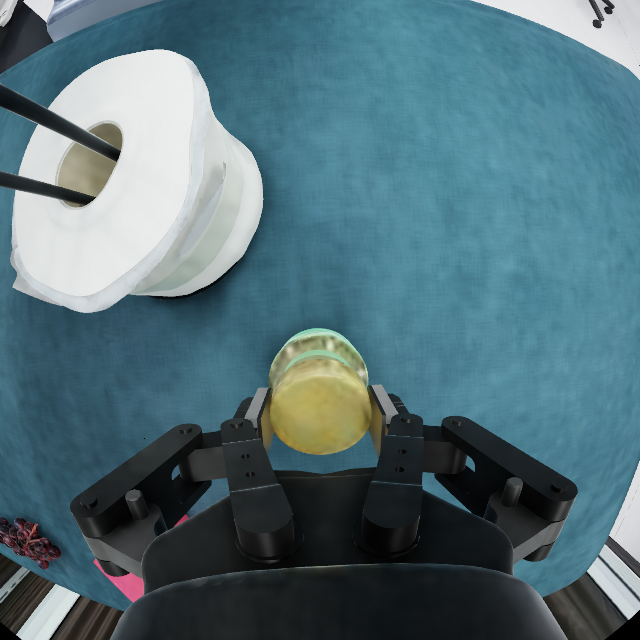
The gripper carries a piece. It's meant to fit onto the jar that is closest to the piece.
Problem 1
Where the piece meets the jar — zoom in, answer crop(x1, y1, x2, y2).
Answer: crop(220, 320, 390, 490)
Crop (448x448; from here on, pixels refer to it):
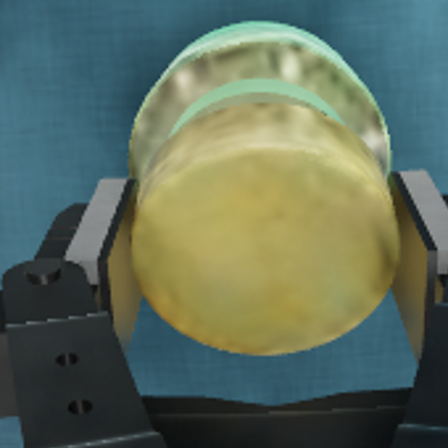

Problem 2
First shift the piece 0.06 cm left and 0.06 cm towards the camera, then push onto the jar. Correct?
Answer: Not yet. That move goes the wrong way. Tilt the piece's rear end 15 degrees towards the camera, pivoting on its leading end. Move the piece 0.06 cm left and 0.06 cm away from the camera. Then slide it straight on.
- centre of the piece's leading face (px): [263, 212]
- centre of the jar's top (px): [260, 194]
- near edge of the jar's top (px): [257, 91]
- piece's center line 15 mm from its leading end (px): [265, 262]
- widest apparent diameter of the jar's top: 211 px
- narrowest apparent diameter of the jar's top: 196 px
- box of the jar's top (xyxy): [155, 91, 365, 288]
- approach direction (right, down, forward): [-0.01, -0.12, 0.99]
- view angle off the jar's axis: 20 degrees
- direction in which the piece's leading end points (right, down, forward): [-0.02, -0.36, 0.93]
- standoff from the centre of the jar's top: 1.21 cm
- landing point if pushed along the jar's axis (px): [263, 191]
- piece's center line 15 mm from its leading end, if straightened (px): [264, 243]
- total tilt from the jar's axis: 15 degrees
